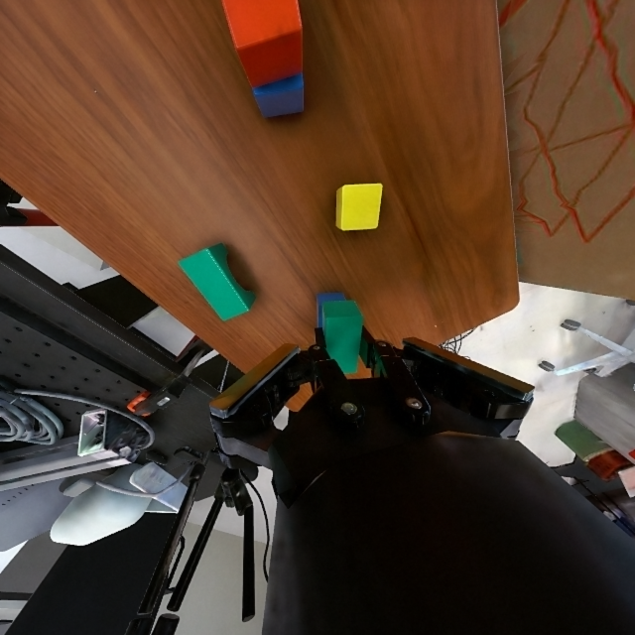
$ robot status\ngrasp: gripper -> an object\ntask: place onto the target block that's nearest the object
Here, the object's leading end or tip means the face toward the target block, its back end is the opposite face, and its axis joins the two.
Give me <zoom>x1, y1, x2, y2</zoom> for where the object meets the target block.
<zoom>280, 250, 420, 390</zoom>
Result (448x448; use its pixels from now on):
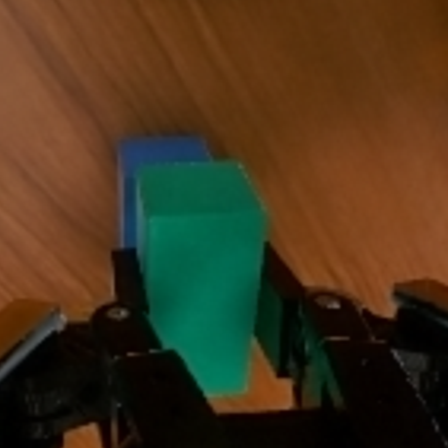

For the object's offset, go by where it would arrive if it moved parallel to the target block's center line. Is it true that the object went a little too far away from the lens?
No

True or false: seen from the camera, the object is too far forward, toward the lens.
True

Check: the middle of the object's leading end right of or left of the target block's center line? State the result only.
right

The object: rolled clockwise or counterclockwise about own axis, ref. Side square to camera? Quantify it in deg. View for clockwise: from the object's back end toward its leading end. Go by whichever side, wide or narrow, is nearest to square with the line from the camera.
clockwise, 14°

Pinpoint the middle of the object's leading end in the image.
(184,252)

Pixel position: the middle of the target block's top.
(169,259)

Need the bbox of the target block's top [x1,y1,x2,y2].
[122, 171, 221, 335]

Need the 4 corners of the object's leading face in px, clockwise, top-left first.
(135,163), (240,158), (225,326), (136,331)

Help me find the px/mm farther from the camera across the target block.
2.6

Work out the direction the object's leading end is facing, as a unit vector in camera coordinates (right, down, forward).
[-0.05, -0.51, 0.86]

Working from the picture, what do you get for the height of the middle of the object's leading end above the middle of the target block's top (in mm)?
9.7 mm

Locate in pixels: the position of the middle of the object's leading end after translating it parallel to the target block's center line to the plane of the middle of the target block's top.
(179,235)

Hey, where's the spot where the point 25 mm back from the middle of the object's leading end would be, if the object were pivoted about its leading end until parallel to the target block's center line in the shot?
(198,305)
